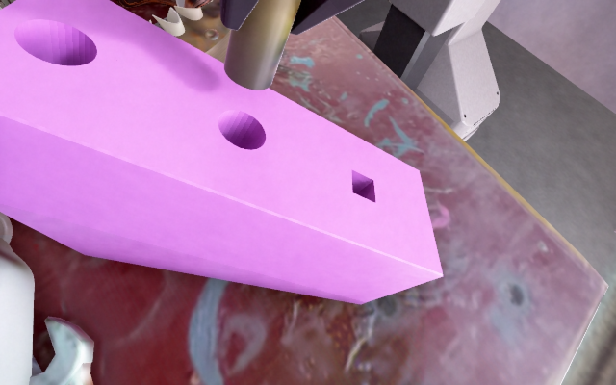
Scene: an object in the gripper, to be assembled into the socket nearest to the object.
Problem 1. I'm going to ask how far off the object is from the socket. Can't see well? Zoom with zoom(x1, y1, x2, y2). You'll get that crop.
zoom(150, 0, 350, 200)
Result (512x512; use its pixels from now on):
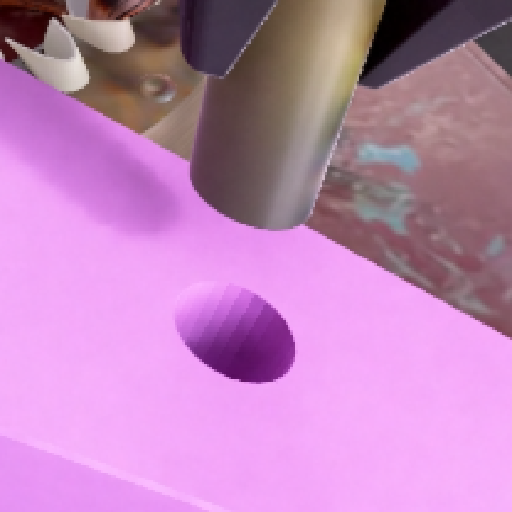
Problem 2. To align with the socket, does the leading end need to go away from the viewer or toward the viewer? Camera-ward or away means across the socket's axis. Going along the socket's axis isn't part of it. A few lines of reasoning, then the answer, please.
Leading end at (251, 190), socket at (237, 330)
Gap along the axis ≈ 12.0 mm
Pushed straight in, it lands at (212, 268)
Its miss has a component of 41.2 px away from the viewer
Scale that way ≈ 5.73 px/mm
Offset = 41.2 / 5.73 = 7.2 mm
Final answer: toward
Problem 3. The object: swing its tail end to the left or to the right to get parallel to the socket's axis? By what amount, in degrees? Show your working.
Leading end at (251, 190)
10 mm back along its center line: (276, 100)
If it were straight, that would be at (291, 110)
The difference has a component of 17.9 px to the left
At about 11.18 px/mm, that's 17.9 / 11.18 = 1.6 mm
Its tail end leans asin(1.6 / 10) = 9° that way, so its leading end points to the right
Final answer: 9 degrees right
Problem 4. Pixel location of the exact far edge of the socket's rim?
(255, 293)
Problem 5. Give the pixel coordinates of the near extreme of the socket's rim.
(217, 372)
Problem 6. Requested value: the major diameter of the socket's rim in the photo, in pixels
133
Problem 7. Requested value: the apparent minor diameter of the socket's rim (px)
86
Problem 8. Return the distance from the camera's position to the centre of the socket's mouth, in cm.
8.8 cm
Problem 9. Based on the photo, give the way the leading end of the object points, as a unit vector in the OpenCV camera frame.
[-0.39, 0.56, 0.73]
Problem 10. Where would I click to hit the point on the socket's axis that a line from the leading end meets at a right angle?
(280, 255)
